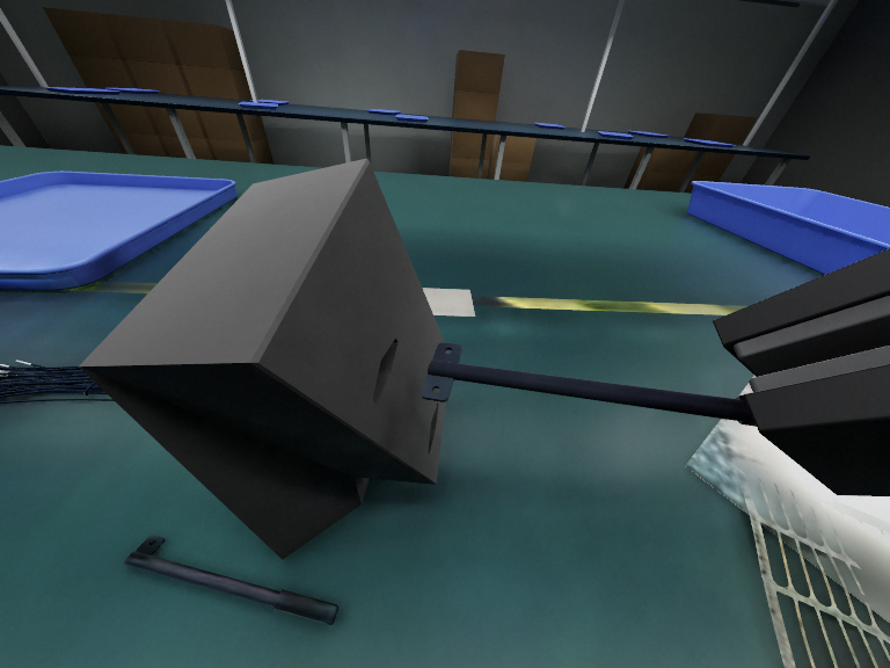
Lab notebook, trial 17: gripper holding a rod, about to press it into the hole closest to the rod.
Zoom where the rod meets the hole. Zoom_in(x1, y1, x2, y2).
zoom_in(300, 140, 770, 610)
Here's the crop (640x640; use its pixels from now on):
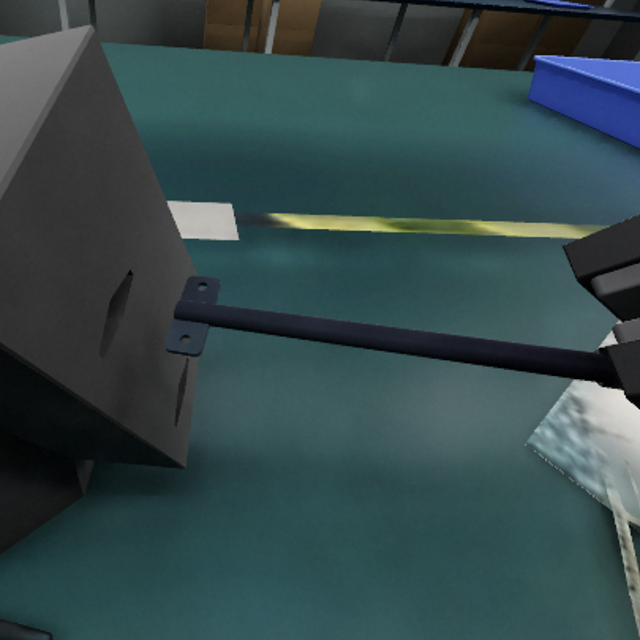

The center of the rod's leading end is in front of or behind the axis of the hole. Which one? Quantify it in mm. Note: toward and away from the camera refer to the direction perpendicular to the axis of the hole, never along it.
3.9 mm behind

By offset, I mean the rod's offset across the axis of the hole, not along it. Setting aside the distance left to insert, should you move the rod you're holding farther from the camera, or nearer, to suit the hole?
Nearer

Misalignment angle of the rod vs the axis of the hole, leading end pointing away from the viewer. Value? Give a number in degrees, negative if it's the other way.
+1

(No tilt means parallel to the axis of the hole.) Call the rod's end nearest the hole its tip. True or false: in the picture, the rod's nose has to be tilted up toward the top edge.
False

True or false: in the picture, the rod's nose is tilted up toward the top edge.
True
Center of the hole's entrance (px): x=116, y=309
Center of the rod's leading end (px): x=176, y=310
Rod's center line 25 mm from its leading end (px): x=304, y=327
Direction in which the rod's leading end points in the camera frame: [-0.95, -0.09, 0.29]
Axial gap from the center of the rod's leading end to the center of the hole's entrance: 11.4 mm
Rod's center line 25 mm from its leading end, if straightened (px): x=304, y=308
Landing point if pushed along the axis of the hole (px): x=125, y=311
